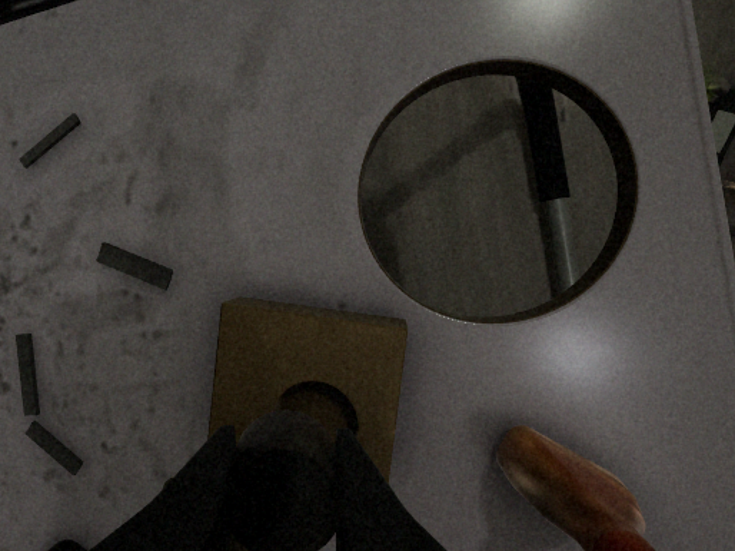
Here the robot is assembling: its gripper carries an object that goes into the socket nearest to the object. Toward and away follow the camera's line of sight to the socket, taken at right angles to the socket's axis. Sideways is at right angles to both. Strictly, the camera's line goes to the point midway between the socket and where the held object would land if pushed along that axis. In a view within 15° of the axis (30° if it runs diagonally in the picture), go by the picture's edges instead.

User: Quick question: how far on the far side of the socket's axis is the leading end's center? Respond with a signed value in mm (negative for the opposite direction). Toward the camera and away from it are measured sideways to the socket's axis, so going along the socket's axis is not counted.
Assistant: -2.0

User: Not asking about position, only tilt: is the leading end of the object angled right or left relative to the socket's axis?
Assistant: Left

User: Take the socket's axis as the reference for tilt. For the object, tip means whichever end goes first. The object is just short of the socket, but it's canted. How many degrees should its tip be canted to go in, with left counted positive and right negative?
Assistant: -8.6°

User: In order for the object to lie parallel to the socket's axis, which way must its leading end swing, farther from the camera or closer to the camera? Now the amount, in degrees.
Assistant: Closer, 4.7°

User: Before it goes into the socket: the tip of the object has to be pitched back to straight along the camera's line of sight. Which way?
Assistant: Toward the lens
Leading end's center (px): (286, 460)
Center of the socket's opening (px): (314, 424)
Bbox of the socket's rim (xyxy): [272, 380, 358, 467]
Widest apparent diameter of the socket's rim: 90 px
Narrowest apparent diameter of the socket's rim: 83 px
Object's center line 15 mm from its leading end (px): (283, 491)
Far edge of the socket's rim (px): (297, 461)
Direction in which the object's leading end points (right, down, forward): [0.04, -0.02, 1.00]
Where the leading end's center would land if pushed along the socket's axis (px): (308, 414)
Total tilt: 9.8°
